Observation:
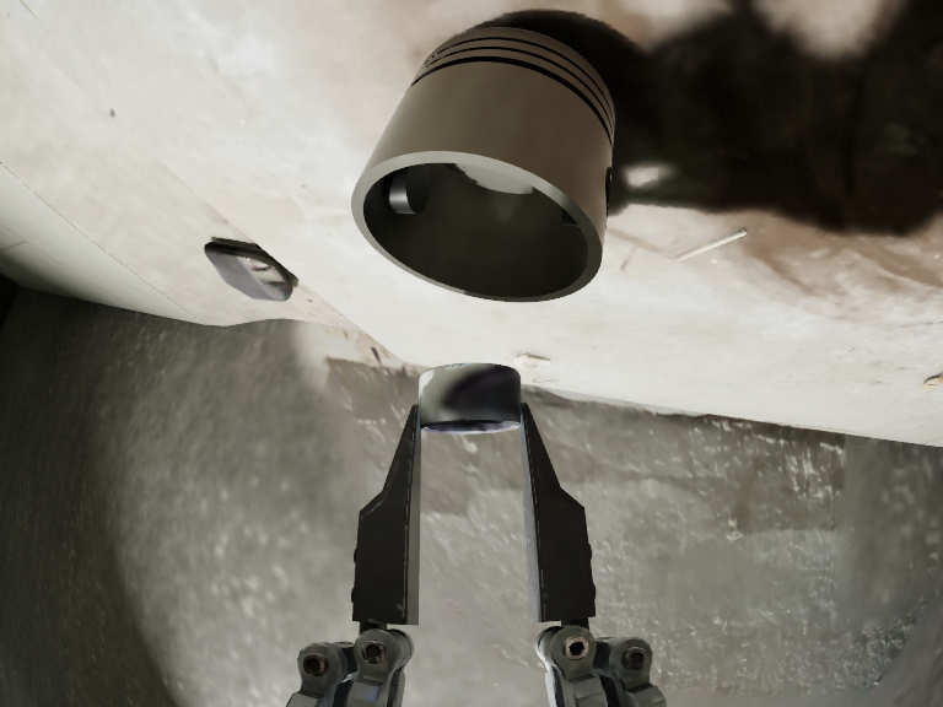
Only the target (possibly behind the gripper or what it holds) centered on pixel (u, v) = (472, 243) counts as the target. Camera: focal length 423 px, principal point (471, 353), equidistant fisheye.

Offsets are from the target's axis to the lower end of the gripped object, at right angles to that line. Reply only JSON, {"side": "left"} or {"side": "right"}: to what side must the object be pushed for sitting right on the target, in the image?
{"side": "left"}
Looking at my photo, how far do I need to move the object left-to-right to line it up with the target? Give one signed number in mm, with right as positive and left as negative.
-8.5 mm
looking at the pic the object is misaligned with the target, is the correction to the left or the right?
to the left
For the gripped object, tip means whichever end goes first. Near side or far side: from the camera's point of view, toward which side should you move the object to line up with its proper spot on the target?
Near side
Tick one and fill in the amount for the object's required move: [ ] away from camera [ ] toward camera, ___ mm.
Toward camera, 33.7 mm
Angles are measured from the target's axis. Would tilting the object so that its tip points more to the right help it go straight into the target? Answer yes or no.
yes
